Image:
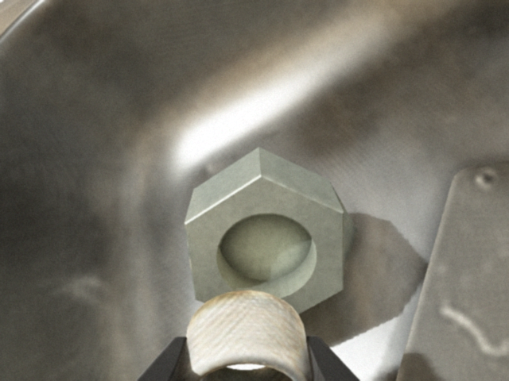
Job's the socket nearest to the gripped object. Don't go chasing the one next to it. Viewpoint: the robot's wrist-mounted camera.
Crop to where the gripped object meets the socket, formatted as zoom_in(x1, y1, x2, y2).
zoom_in(120, 111, 390, 381)
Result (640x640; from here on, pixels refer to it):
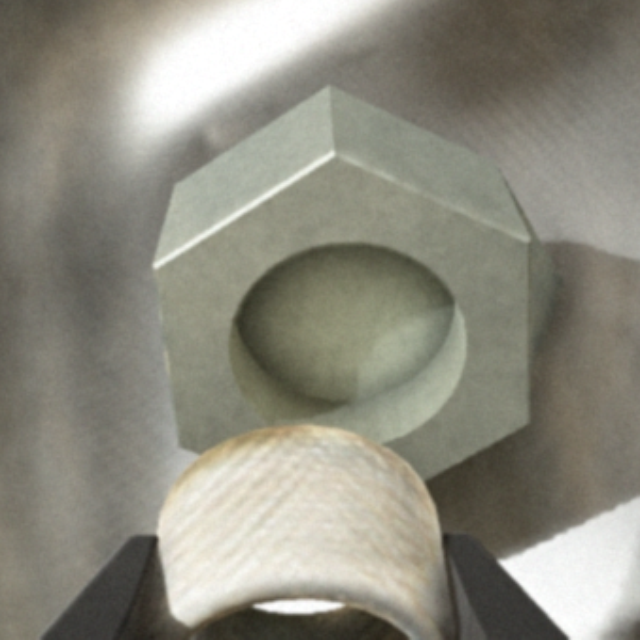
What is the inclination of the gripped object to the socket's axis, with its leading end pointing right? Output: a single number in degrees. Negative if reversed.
0
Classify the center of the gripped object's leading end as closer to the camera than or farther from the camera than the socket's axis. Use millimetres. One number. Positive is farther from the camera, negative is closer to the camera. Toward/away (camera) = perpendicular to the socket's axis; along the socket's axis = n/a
+1
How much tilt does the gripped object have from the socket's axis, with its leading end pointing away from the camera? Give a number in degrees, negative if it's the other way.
-5
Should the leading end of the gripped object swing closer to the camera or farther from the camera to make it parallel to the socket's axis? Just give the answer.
Farther
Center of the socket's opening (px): (347, 349)
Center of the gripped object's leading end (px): (298, 531)
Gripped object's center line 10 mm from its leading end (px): (299, 606)
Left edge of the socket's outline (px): (228, 353)
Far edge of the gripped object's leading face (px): (303, 629)
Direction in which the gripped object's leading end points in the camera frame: [-0.02, -0.46, 0.89]
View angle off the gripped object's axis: 45°
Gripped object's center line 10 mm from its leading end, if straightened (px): (298, 600)
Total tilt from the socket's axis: 5°
